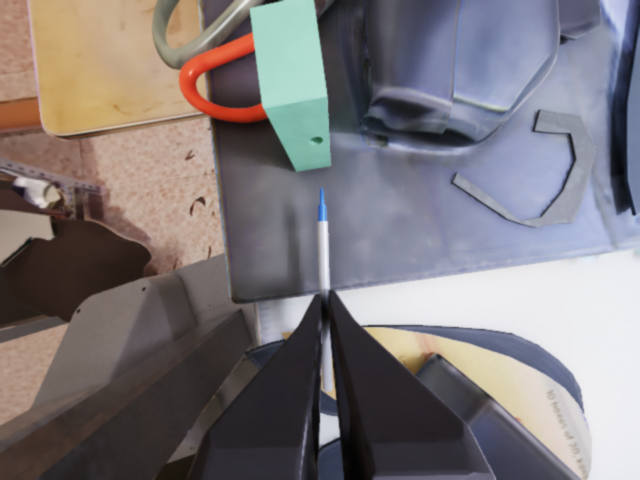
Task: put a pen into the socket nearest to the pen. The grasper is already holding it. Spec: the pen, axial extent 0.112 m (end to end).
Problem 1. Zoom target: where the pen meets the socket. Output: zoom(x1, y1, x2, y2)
zoom(250, 120, 390, 260)
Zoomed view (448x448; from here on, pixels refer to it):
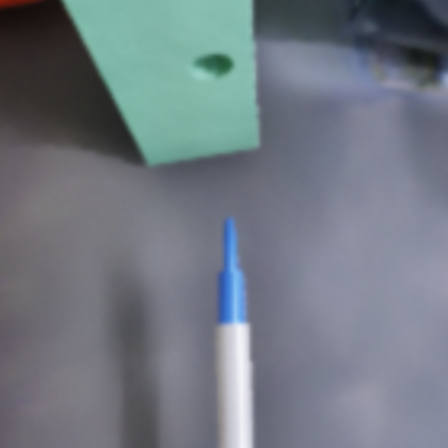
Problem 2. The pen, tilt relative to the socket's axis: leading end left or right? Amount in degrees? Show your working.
Leading end at x=229, y=218
30 mm back along its center line: x=234, y=395
If it were straight, that would be at x=253, y=393
The difference has a component of 19.1 px left
At about 5.89 px/mm, that's 19.1 / 5.89 = 3.2 mm
Its rear end leans asin(3.2 / 30) = 6° that way, so its leading end points right
Final answer: 6 deg right
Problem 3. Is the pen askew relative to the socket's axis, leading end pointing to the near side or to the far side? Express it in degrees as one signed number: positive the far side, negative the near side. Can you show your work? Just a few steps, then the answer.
If it were straight, the pen would be seen about 74° from end-on
It's seen about 78° from end-on
Its rear end leans 78 - 74 = 4° to the far side, so its leading end points to the near side
Final answer: -4
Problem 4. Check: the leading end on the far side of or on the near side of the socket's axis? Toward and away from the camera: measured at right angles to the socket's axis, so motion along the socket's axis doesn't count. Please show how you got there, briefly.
Leading end at x=229, y=218, socket at x=210, y=67
Gap along the axis ≈ 21.5 mm
Pushed straight in, it lands at x=212, y=95
Its miss has a component of 28.2 px to the far side
Scale that way ≈ 3.09 px/mm
Offset = 28.2 / 3.09 = 9.1 mm
Final answer: Far side
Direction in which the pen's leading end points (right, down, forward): [-0.03, -1.00, -0.04]
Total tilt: 8 deg
